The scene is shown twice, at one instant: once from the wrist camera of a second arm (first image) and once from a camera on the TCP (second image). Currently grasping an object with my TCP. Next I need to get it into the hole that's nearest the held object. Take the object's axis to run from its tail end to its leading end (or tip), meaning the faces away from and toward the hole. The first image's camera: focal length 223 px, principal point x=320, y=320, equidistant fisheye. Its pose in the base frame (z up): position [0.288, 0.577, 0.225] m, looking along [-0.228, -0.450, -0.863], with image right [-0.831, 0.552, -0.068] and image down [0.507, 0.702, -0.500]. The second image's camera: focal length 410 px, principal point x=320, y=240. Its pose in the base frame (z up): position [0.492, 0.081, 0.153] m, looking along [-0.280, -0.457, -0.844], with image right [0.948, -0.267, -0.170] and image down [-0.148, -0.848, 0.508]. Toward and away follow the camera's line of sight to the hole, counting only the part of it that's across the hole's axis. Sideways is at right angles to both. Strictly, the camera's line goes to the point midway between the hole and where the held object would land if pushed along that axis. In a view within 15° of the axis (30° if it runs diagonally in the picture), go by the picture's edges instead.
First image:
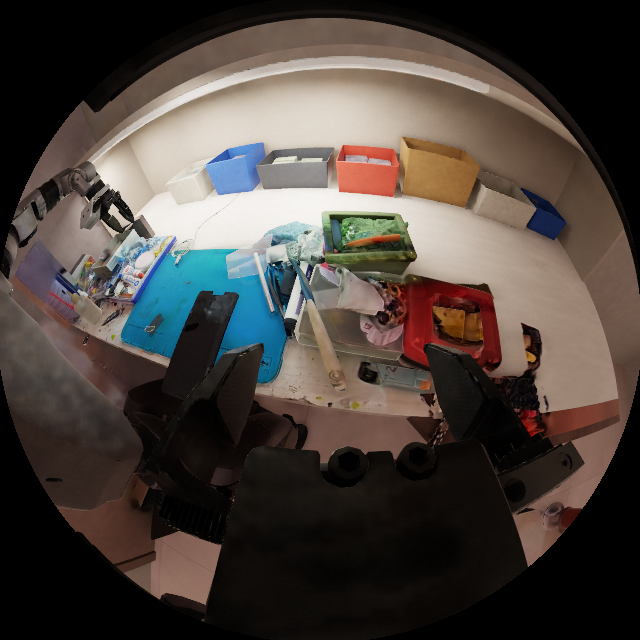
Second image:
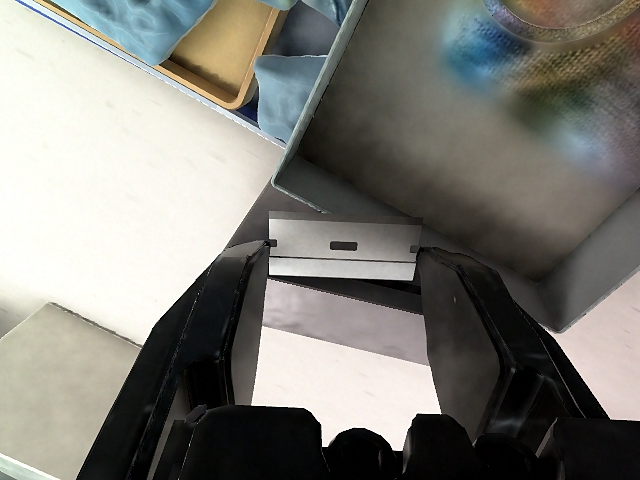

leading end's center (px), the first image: x=129, y=225
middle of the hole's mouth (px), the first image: x=127, y=228
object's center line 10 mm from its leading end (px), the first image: x=128, y=227
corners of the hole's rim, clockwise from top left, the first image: x=121, y=231, x=132, y=225, x=133, y=226, x=122, y=232
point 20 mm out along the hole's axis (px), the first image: x=124, y=234
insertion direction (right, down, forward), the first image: [-0.14, -0.85, 0.50]
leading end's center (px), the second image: x=340, y=277
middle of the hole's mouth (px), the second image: x=394, y=284
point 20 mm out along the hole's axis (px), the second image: x=414, y=226
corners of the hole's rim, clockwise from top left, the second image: x=324, y=264, x=465, y=296, x=467, y=306, x=322, y=272
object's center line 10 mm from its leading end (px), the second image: x=343, y=246
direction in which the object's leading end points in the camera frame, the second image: [-0.05, 0.86, 0.51]
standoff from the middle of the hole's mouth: 3.3 mm
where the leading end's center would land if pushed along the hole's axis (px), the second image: x=338, y=286
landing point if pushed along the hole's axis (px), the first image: x=130, y=224
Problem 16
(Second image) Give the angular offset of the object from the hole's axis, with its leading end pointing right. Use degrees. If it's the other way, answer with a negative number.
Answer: +7
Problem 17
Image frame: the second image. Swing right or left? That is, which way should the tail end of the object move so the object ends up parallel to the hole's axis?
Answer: right
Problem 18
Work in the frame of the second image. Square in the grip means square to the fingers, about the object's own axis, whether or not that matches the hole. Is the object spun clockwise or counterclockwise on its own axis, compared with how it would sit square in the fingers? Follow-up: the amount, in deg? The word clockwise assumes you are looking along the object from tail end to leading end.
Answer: counterclockwise, 1 deg
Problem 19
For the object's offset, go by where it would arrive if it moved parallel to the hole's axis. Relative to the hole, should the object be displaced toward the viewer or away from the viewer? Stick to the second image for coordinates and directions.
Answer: Away from the viewer
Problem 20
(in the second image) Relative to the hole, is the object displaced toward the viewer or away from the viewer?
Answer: Toward the viewer
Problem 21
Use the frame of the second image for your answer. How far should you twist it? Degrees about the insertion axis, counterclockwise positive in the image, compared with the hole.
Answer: -8
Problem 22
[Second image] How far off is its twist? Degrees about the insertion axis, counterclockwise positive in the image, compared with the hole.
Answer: +8
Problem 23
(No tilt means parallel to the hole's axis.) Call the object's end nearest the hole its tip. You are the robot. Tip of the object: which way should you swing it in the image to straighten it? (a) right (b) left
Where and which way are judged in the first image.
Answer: a
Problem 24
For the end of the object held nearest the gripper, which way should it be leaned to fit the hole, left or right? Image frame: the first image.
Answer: left
